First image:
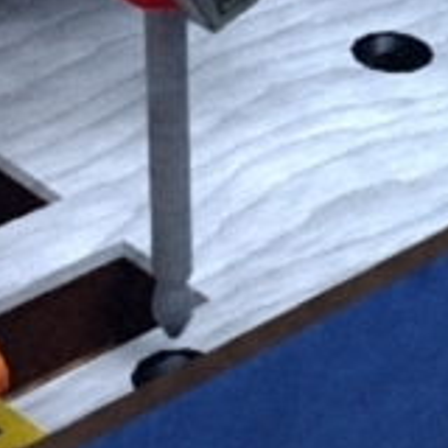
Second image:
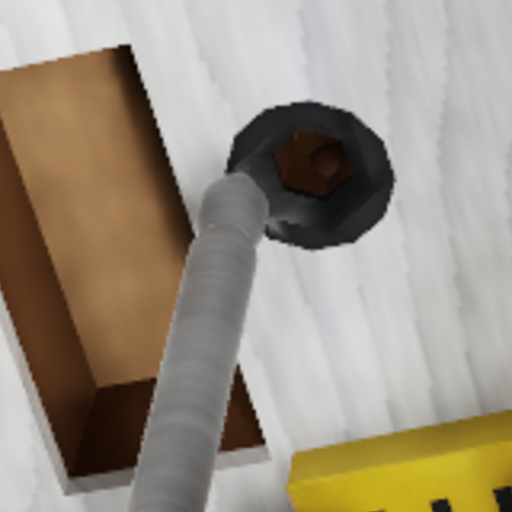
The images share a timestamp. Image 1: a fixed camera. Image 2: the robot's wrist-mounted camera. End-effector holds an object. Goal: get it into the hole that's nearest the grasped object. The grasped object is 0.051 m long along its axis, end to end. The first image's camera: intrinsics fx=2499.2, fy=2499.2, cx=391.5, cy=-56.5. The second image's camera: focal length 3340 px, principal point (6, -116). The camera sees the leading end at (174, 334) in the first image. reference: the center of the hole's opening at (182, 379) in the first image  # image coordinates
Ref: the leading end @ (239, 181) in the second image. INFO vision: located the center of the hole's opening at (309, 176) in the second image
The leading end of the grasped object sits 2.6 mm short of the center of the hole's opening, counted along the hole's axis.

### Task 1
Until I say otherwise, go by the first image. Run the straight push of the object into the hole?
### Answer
Not yet. Swing the object's back end 3 degrees right and 2 degrees away from the camera, pivoting on its leading end. Shift the object 1.0 mm right and 3.8 mm toward the camera. Then slide it straight in.
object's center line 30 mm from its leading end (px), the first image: (167, 80)
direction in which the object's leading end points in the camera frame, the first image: [-0.02, 0.87, 0.50]
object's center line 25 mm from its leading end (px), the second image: (182, 435)
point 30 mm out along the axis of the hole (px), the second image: (246, 451)
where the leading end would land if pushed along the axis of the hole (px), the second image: (245, 160)
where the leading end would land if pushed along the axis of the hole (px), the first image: (173, 355)

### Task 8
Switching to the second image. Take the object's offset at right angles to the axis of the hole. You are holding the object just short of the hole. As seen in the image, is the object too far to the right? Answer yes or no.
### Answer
No

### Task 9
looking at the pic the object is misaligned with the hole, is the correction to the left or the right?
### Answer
to the right
